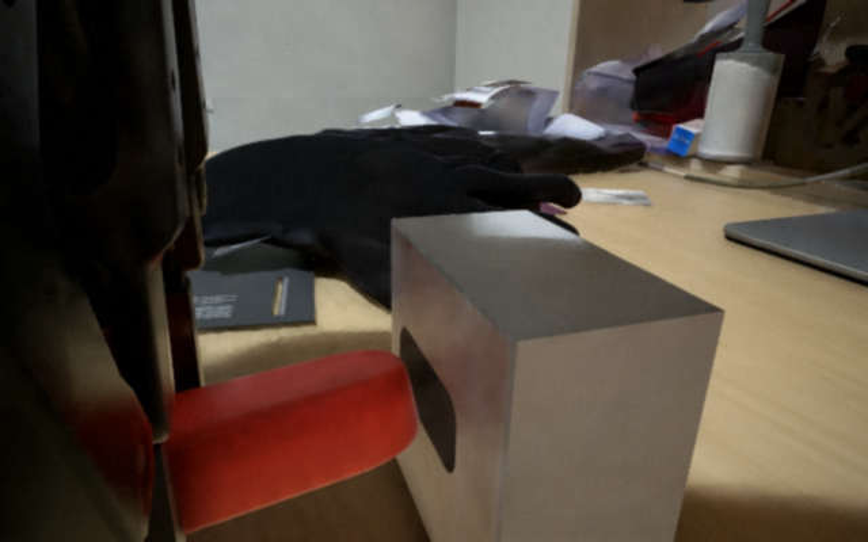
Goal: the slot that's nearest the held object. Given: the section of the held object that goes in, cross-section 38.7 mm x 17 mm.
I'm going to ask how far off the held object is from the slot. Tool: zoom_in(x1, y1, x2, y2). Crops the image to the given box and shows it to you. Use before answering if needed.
zoom_in(110, 132, 520, 542)
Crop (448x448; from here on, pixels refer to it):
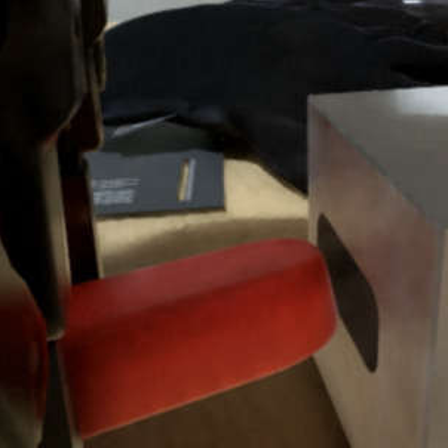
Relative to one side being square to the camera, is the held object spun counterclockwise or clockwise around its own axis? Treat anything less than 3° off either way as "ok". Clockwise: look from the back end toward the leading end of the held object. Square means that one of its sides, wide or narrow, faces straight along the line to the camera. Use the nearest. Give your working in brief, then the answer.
Across its leading end, its midline runs from (319, 245) to (335, 314)
Square to the camera, that would run from (318, 244) to (337, 317)
So it's rolled about 18° clockwise
Answer: Clockwise
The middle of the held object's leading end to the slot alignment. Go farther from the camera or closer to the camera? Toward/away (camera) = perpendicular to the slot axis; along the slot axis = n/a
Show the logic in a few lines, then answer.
Leading end at (327, 280), slot at (343, 283)
Gap along the axis ≈ 4.0 mm
Pushed straight in, it lands at (347, 277)
Its miss has a component of 5.1 px closer to the camera
Scale that way ≈ 1.35 px/mm
Offset = 5.1 / 1.35 = 3.8 mm
Answer: Farther
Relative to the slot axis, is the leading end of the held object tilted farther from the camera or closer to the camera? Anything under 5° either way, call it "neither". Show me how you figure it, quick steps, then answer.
If it were straight, the held object would be seen about 76° from end-on
It's seen about 83° from end-on
Its back end leans 83 - 76 = 7° farther from the camera, so its leading end points closer to the camera
Answer: Closer
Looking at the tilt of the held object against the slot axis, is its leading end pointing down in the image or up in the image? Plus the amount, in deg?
Up, 7°
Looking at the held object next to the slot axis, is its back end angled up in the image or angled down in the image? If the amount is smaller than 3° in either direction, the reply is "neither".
Down
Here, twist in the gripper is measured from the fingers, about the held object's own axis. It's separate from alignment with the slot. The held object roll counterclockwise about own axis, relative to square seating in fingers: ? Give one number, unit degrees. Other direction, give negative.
+22
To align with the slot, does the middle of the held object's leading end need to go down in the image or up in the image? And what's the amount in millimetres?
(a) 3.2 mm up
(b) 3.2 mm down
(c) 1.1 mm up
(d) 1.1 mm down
d
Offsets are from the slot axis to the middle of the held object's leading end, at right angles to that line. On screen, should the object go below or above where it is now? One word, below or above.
below
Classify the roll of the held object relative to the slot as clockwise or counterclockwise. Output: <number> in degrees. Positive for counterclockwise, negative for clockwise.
+17
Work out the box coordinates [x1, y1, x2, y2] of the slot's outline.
[316, 214, 379, 373]
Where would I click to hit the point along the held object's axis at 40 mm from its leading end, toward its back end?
(114, 341)
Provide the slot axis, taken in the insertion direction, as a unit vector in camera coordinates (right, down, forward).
[0.95, -0.09, 0.31]
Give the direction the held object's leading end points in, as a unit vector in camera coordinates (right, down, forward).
[0.95, -0.23, 0.22]
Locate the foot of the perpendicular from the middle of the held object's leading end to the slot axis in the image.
(324, 286)
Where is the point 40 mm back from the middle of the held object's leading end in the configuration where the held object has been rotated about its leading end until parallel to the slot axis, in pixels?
(106, 316)
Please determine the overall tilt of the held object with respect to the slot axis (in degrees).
10°
